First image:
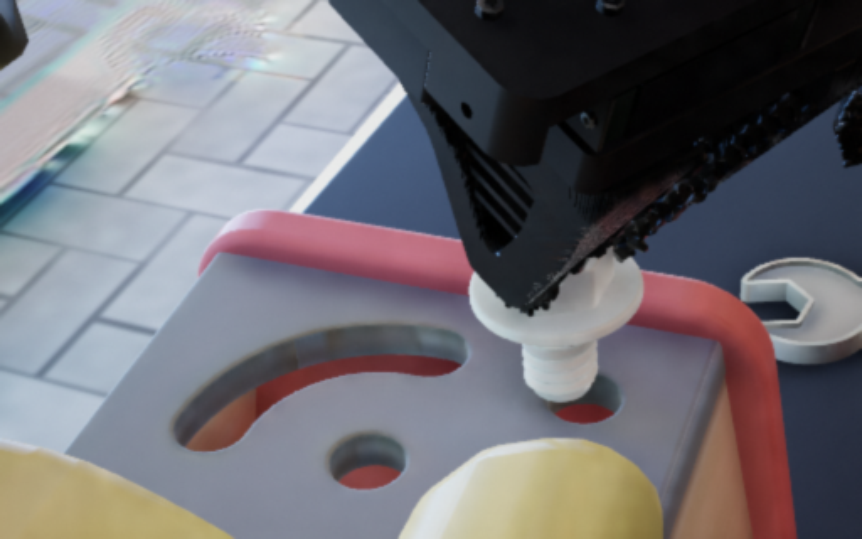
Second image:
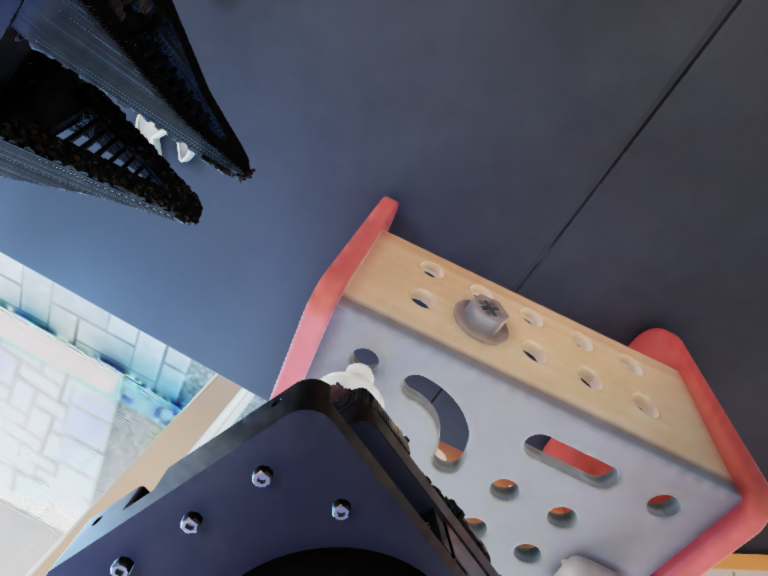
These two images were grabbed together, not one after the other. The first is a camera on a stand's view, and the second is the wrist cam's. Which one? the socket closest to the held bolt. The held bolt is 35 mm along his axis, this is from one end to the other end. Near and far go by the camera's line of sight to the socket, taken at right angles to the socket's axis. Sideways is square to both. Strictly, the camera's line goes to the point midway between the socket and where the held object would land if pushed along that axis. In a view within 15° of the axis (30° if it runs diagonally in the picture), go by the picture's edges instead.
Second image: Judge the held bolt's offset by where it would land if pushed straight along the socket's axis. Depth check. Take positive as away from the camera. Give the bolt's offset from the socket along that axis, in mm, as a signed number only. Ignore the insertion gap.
+5

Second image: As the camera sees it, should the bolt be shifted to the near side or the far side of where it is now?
the near side

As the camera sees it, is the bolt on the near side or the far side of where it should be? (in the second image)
the far side
